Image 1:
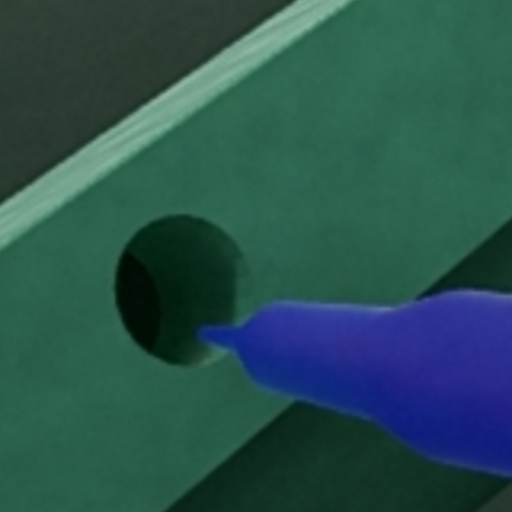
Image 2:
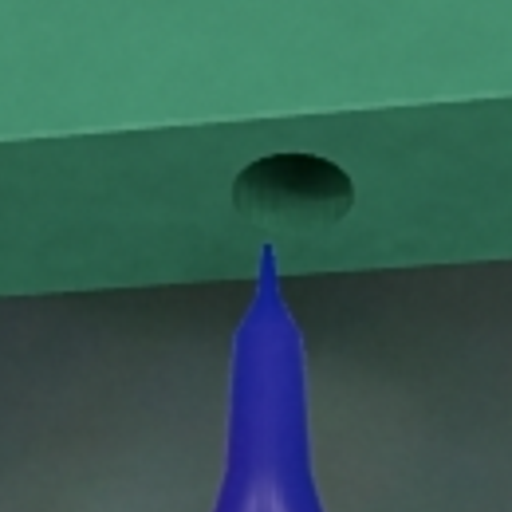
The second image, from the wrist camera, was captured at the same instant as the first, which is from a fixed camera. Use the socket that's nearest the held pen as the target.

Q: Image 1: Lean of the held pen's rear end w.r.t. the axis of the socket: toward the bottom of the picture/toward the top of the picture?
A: down
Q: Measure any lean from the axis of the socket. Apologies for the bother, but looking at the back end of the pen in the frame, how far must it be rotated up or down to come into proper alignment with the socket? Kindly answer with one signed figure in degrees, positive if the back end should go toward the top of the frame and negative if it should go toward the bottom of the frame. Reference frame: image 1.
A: +11°
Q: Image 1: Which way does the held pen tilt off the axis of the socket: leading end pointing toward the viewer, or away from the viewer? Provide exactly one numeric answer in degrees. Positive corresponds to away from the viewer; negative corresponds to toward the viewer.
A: -5
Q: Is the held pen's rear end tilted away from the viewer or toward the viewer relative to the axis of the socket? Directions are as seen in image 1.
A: away
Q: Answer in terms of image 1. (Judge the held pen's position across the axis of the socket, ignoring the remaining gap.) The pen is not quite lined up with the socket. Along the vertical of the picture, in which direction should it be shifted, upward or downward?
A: Upward
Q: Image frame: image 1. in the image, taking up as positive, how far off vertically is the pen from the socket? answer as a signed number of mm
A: -3.2 mm
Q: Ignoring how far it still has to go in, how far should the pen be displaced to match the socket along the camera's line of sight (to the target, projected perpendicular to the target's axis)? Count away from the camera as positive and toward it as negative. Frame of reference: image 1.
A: +1.3 mm
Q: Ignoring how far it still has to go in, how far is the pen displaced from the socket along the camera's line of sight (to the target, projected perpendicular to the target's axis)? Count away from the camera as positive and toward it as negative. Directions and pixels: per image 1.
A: -1.3 mm
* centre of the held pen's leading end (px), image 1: (202,334)
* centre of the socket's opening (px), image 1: (185,290)
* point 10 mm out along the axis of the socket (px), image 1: (254,275)
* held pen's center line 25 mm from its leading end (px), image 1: (436,372)
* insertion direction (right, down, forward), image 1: [-0.62, 0.09, 0.78]
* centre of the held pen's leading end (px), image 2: (267,245)
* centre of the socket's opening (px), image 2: (292,194)
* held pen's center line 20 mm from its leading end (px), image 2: (267,461)
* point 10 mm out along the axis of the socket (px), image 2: (291,284)
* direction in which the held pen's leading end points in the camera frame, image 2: [0.00, -0.92, 0.39]
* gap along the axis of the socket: 3.6 mm
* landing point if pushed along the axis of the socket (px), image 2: (268,214)
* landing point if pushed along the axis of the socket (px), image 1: (178,338)
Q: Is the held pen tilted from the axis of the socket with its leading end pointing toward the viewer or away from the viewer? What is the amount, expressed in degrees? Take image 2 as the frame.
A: toward, 12 degrees
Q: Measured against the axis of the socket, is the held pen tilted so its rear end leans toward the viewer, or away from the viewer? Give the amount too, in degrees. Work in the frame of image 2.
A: away, 12 degrees
